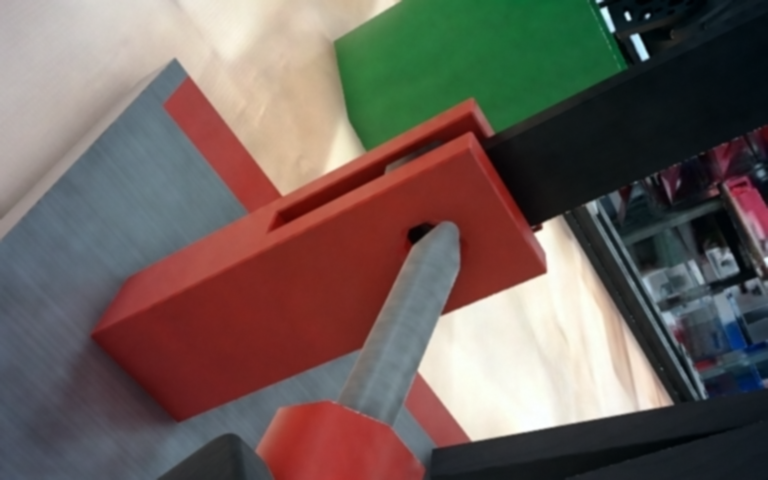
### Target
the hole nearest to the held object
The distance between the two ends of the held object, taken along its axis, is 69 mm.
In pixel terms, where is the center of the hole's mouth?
(432, 248)

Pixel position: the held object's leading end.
(449, 228)

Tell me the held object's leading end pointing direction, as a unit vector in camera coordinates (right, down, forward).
[0.34, -0.63, 0.70]

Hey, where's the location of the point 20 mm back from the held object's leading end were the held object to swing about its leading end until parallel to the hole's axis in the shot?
(440, 336)

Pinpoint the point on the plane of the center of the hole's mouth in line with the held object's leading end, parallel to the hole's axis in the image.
(452, 194)

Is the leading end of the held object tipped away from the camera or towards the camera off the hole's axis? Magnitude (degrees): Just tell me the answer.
8° towards

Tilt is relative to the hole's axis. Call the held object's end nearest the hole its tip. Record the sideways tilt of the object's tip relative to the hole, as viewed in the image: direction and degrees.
Right, 13°

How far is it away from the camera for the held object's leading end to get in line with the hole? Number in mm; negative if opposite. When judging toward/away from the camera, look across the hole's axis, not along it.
9
